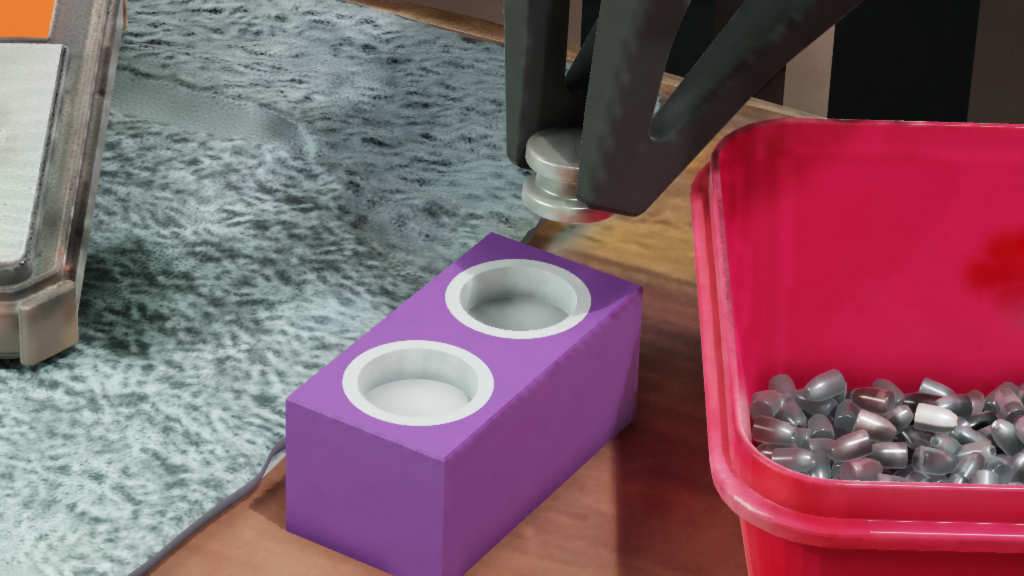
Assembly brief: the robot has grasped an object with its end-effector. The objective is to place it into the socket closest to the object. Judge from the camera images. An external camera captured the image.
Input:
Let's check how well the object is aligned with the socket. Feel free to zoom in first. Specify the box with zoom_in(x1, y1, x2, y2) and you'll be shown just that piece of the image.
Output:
zoom_in(420, 90, 770, 440)
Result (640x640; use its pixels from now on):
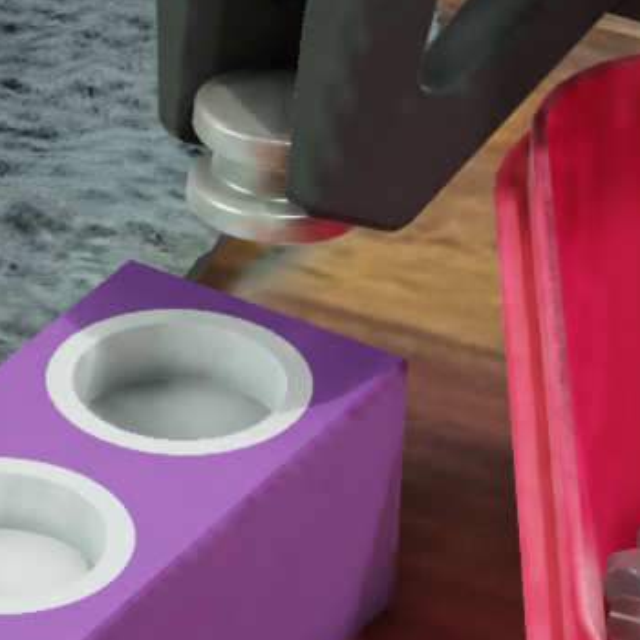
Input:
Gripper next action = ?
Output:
Tilt the object's back end 3 degrees left and 6 degrees towards the camera, pivoting on its bottom. Shift the object 0.85 cm left and 0.35 cm away from the camera. Then guide it straight in.
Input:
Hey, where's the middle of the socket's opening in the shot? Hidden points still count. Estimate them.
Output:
[179, 380]
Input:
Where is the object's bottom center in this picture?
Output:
[275, 206]
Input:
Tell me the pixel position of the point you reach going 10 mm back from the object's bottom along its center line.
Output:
[284, 110]
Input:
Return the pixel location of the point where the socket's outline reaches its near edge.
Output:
[176, 440]
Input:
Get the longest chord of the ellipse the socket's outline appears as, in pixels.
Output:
216
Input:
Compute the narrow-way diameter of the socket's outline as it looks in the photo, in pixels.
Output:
117
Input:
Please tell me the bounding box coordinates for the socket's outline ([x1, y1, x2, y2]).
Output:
[71, 322, 287, 440]
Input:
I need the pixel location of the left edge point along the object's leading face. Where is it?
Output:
[185, 199]
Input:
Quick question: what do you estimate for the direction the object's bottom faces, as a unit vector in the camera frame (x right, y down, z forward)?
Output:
[-0.08, 0.89, 0.46]
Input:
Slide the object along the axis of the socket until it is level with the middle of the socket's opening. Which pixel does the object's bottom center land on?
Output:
[266, 404]
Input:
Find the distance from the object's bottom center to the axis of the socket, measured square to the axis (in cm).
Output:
0.92
